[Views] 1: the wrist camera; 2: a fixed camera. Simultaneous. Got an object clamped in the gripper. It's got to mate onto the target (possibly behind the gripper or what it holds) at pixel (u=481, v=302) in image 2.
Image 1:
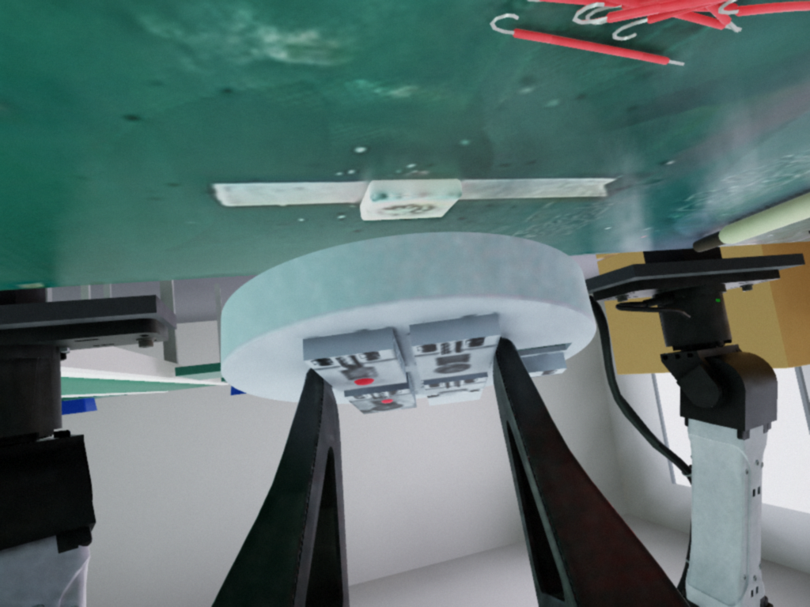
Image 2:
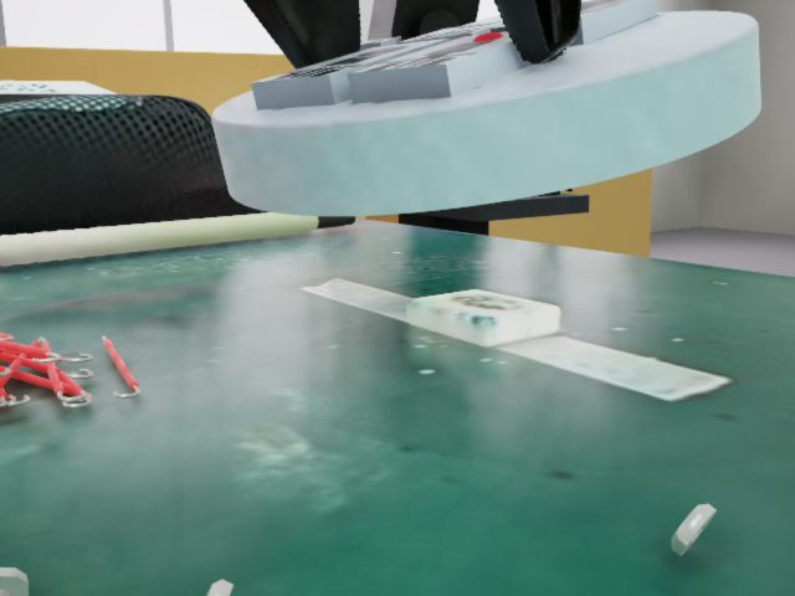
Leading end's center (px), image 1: [408, 320]
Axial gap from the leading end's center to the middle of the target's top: 37.5 mm
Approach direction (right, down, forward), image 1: [-0.12, -0.98, 0.13]
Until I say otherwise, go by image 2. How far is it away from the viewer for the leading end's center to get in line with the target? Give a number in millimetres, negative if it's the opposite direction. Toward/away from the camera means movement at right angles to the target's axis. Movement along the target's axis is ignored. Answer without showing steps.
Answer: 9.3
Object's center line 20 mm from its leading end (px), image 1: [416, 384]
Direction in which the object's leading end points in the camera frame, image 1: [-0.11, -0.93, 0.36]
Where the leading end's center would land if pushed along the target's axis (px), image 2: [480, 310]
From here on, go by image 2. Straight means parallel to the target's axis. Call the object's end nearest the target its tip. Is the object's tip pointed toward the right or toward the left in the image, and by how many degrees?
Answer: Toward the right, 8°
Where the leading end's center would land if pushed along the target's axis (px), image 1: [394, 203]
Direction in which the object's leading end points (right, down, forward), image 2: [0.17, 0.92, 0.36]
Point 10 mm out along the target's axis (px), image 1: [414, 238]
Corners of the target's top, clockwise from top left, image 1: [371, 198], [465, 195], [442, 218], [359, 222]
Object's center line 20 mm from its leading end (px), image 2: [465, 34]
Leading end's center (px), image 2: [479, 133]
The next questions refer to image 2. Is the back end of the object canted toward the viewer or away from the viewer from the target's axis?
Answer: Toward
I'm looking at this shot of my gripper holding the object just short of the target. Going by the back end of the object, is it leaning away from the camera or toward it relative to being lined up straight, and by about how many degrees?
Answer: Toward the camera, 11°
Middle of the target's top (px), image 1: [410, 209]
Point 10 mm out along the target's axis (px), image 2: [481, 258]
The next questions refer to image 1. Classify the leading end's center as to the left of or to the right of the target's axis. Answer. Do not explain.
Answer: Left
